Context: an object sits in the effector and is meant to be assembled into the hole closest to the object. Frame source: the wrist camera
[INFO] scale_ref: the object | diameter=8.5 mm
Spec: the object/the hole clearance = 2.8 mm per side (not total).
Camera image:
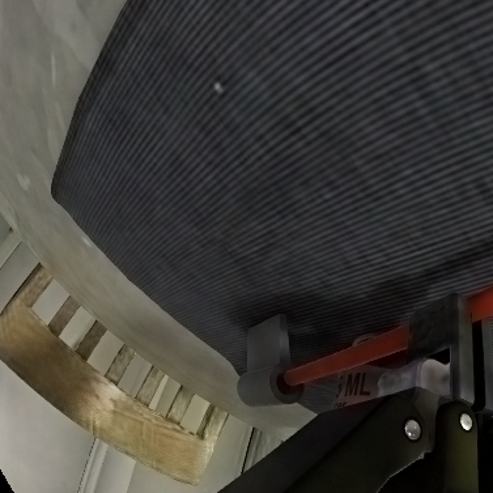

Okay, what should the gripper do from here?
Tilt the object's back end 3° toward the bottom of the picture and 3° to the far side, pivoting on its leading end. Move the object 2.3 mm toward the bottom of the picture. Then guide it straight in.
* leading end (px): (290, 378)
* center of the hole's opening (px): (287, 383)
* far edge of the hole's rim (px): (297, 381)
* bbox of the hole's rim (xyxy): [276, 370, 297, 395]
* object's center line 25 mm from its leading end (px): (313, 370)
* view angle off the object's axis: 30°
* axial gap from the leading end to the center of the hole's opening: 2.5 mm
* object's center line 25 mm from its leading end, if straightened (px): (316, 372)
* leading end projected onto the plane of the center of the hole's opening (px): (288, 378)
